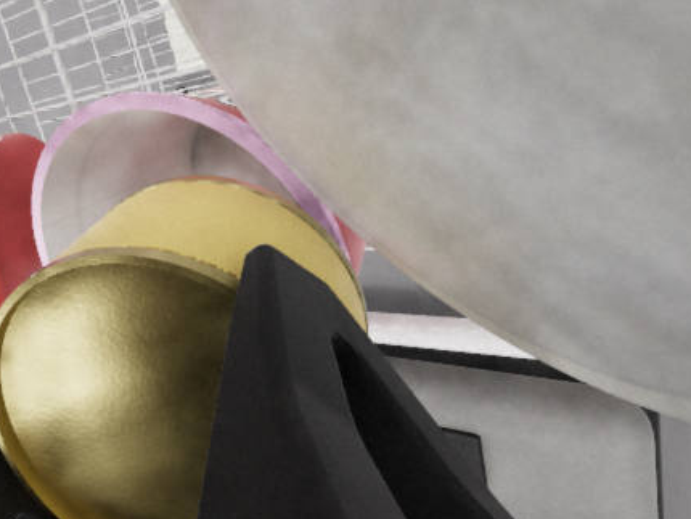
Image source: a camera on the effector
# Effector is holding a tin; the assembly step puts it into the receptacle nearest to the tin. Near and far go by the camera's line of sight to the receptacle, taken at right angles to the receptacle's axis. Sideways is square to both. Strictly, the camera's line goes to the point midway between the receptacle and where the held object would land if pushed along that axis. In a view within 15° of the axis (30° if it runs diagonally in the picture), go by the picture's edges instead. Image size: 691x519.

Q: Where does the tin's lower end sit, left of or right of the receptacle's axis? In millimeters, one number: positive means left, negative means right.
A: -13.9
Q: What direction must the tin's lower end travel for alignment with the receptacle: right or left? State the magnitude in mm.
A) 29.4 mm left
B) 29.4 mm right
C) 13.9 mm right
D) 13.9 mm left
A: D
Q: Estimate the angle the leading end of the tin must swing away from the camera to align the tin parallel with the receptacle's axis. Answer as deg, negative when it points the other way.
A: -14
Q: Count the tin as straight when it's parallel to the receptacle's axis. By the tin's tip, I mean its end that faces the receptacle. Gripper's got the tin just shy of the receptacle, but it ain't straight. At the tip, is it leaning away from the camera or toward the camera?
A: Away
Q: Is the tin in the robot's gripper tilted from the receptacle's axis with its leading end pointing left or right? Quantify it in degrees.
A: Left, 7°
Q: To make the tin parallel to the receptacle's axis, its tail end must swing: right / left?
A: Left
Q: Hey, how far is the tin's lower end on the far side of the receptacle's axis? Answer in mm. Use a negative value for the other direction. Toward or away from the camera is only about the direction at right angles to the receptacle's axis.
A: -15.4
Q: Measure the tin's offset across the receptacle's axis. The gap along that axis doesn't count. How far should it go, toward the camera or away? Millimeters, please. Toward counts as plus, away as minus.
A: -15.4 mm
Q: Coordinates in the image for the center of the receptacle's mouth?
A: [165, 272]
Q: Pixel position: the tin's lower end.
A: [210, 312]
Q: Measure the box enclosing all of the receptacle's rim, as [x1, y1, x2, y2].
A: [41, 112, 335, 413]
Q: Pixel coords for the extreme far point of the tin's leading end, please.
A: [134, 389]
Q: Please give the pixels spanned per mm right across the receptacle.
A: 3.9
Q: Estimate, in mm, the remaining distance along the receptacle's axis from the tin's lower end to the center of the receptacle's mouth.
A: 13.8 mm
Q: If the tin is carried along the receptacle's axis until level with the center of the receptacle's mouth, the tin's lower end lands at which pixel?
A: [239, 280]
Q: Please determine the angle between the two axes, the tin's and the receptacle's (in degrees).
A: 15°
